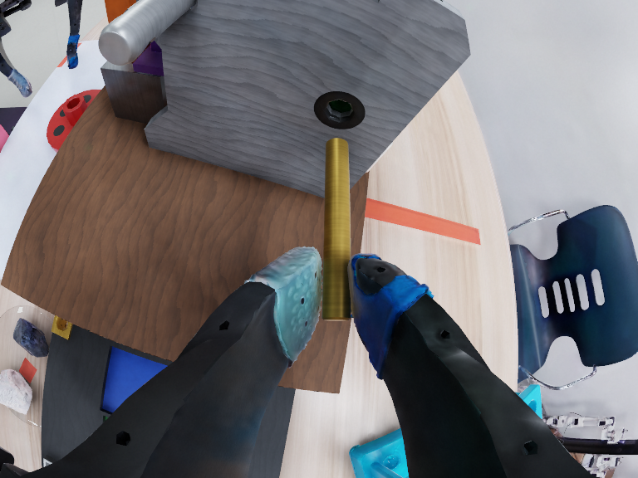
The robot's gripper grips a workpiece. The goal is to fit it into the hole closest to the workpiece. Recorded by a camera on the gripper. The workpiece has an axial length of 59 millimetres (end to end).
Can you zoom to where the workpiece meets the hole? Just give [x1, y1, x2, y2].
[250, 80, 400, 230]
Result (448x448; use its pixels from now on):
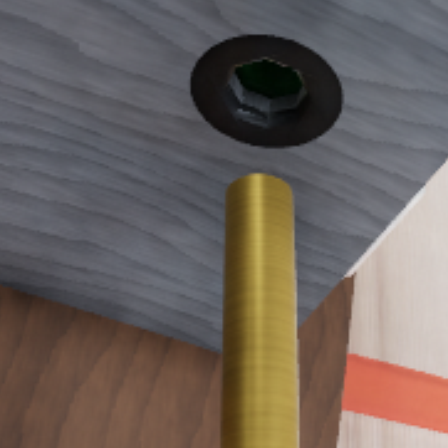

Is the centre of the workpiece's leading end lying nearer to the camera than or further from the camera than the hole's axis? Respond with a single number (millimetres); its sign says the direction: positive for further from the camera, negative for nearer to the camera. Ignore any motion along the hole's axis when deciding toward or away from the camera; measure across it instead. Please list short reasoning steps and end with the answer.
Leading end at (258, 191), hole at (266, 93)
Gap along the axis ≈ 8.4 mm
Pushed straight in, it lands at (269, 143)
Its miss has a component of 48.2 px further from the camera
Scale that way ≈ 5.88 px/mm
Offset = 48.2 / 5.88 = 8.2 mm
Answer: 8.2

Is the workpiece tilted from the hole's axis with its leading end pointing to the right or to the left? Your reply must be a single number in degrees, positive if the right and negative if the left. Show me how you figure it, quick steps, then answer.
Leading end at (258, 191)
30 mm back along its center line: (259, 424)
If it were straight, that would be at (211, 412)
The difference has a component of 49.7 px to the right
At about 9.89 px/mm, that's 49.7 / 9.89 = 5.0 mm
Its back end leans asin(5.0 / 30) = 10° that way, so its leading end points to the left
Answer: -10

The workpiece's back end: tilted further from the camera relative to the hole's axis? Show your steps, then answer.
If it were straight, the workpiece would be seen about 48° from end-on
It's seen about 51° from end-on
Its back end leans 51 - 48 = 3° further from the camera, so its leading end points nearer to the camera
Answer: yes
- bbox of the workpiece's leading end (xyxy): [225, 170, 292, 212]
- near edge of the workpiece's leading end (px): (264, 170)
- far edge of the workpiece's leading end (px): (254, 211)
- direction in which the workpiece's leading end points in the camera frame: [0.03, -0.94, 0.34]
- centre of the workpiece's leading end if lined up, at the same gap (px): (255, 141)
